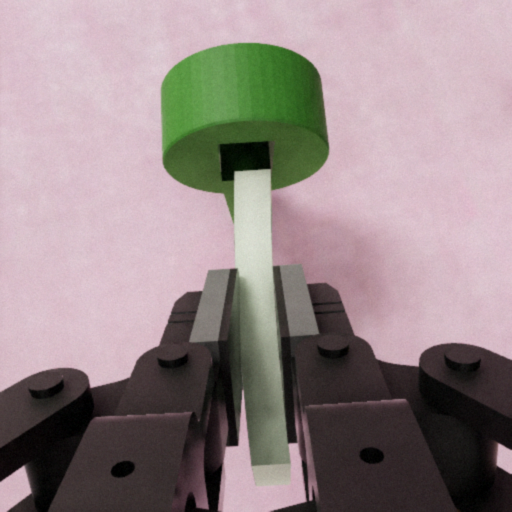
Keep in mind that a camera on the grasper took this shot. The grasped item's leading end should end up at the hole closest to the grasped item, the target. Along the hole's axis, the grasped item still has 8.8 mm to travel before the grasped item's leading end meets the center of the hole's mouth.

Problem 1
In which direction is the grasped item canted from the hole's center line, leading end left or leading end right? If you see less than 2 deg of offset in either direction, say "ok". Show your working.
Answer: Leading end at (254, 193)
50 mm back along its center line: (264, 358)
If it were straight, that would be at (267, 373)
The difference has a component of 2.2 px left
At about 4.08 px/mm, that's 2.2 / 4.08 = 0.5 mm
Its tail end leans asin(0.5 / 50) = 1° that way, so its leading end points right
Answer: ok

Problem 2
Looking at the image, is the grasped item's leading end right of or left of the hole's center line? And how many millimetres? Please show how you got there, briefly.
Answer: Leading end at (254, 193), hole at (246, 162)
Gap along the axis ≈ 8.8 mm
Pushed straight in, it lands at (251, 164)
Its miss has a component of 5.3 px right
Scale that way ≈ 3.51 px/mm
Offset = 5.3 / 3.51 = 1.5 mm
Answer: 1.5 mm right

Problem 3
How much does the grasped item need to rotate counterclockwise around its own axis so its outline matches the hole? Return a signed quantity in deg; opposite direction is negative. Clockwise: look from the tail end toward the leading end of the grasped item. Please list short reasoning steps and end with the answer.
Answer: Across its leading end, its midline runs from (236, 194) to (271, 191)
Matched to the hole, that would run from (236, 193) to (271, 192)
So it's rolled about 2° counterclockwise
Answer: -2

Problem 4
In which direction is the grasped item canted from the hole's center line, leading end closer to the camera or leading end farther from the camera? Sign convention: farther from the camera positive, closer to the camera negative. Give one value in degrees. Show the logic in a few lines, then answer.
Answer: If it were straight, the grasped item would be seen about 68° from end-on
It's seen about 50° from end-on
Its tail end leans 68 - 50 = 18° closer to the camera, so its leading end points farther from the camera
Answer: 18

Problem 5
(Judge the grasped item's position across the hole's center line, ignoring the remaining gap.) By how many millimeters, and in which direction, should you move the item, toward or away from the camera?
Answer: 1.7 mm toward the camera

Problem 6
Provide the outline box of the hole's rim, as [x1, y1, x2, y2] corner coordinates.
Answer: [217, 140, 274, 181]

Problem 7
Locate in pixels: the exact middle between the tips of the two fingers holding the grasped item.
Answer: (258, 318)

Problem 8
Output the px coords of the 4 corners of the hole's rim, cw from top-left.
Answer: (217, 144), (274, 140), (271, 178), (221, 181)

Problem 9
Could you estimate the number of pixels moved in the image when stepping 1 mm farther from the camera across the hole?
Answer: 1.5

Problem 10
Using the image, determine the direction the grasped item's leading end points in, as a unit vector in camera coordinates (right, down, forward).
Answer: [-0.05, -0.83, 0.55]

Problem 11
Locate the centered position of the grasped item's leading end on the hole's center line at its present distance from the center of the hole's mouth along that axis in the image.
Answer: (248, 191)

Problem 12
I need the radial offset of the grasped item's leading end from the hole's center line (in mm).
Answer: 2.3
